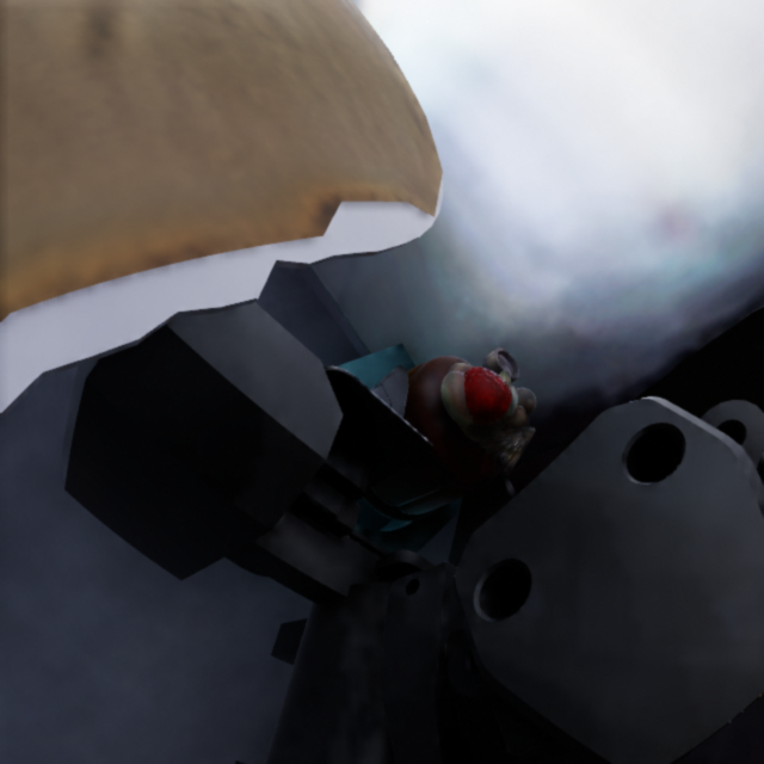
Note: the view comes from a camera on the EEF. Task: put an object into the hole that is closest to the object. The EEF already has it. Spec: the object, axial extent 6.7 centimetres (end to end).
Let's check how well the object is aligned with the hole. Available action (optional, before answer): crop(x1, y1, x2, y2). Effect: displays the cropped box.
crop(200, 260, 590, 650)
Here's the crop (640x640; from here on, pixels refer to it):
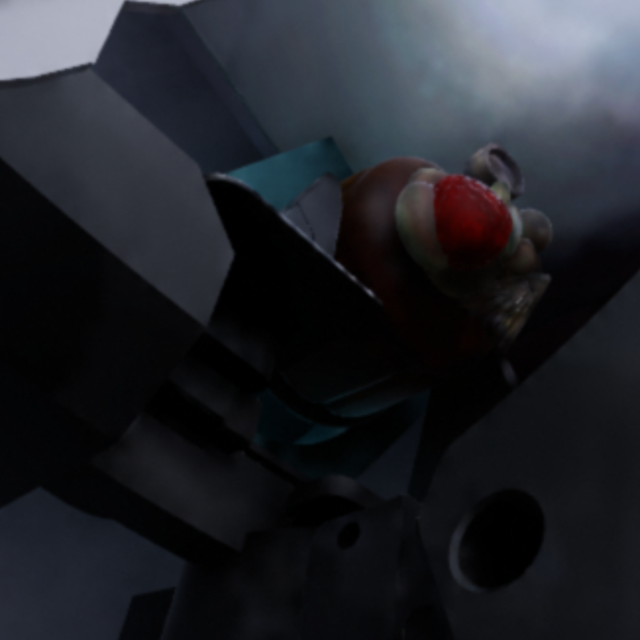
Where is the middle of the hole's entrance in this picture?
x=295, y=326
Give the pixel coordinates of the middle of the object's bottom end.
x=323, y=315
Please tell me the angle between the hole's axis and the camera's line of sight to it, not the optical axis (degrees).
39°
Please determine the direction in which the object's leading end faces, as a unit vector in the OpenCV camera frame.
[-0.63, 0.43, 0.65]
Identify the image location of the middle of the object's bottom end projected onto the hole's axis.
x=304, y=321
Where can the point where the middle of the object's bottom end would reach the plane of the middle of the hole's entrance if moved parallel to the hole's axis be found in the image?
x=313, y=320
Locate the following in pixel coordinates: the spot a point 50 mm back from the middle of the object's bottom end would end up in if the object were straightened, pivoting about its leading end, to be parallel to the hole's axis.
x=460, y=249
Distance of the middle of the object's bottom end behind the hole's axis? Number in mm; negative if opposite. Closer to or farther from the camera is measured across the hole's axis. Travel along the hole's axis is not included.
+7
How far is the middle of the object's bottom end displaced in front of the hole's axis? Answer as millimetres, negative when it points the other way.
-7
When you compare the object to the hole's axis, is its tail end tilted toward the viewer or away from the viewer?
Away
